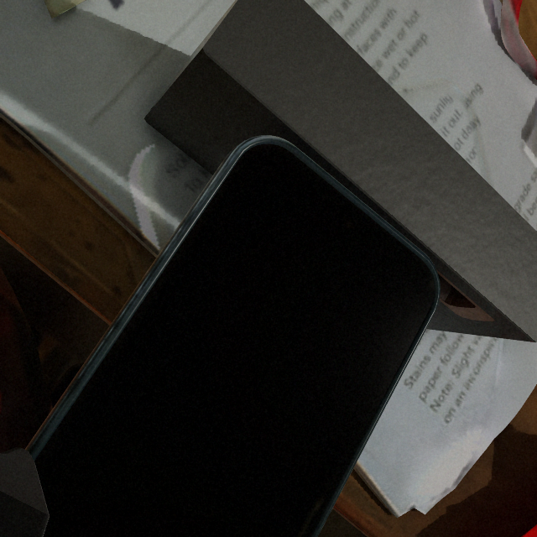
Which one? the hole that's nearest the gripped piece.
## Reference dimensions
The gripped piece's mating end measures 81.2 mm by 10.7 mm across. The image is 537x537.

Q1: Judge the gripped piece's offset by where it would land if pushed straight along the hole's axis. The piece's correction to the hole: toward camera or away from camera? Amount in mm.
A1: Away from camera, 22.6 mm.
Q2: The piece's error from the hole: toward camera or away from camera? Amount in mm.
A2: Toward camera, 22.6 mm.
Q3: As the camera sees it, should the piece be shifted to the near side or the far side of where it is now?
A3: the far side
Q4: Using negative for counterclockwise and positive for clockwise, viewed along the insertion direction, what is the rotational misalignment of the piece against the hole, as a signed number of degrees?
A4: -3.2°
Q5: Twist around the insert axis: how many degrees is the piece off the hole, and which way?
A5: 3.2°, counterclockwise
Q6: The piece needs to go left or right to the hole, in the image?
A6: Right
